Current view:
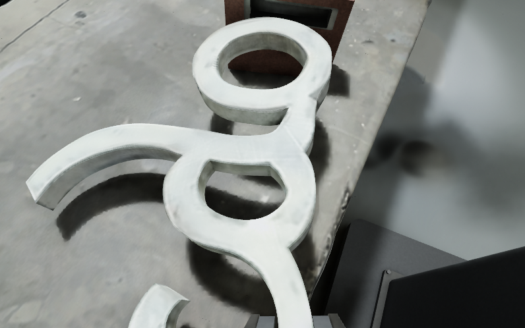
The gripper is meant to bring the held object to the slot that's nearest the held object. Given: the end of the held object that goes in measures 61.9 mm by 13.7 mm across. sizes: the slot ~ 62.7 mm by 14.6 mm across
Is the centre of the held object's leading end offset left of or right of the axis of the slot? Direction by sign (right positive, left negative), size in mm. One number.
-20.6
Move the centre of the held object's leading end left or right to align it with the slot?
Right
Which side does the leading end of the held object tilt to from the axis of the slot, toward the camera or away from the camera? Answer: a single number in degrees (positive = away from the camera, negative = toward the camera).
-1
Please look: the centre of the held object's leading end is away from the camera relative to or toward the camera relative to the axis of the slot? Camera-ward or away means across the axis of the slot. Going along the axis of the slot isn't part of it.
Away
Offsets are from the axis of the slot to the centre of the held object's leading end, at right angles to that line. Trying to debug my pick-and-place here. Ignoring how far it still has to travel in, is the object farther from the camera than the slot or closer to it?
Farther
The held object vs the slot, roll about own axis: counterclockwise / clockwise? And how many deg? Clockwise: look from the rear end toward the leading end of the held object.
10° counterclockwise
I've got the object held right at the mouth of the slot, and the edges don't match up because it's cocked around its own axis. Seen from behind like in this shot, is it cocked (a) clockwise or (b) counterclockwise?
b
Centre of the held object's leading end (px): (262, 25)
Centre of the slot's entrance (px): (290, 13)
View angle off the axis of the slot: 32°
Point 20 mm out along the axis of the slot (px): (289, 31)
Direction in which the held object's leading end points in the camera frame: [0.07, -0.93, 0.36]
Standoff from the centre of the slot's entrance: 10.1 mm
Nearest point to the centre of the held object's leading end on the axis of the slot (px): (289, 22)
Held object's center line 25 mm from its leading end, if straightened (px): (260, 48)
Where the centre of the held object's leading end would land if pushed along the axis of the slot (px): (263, 16)
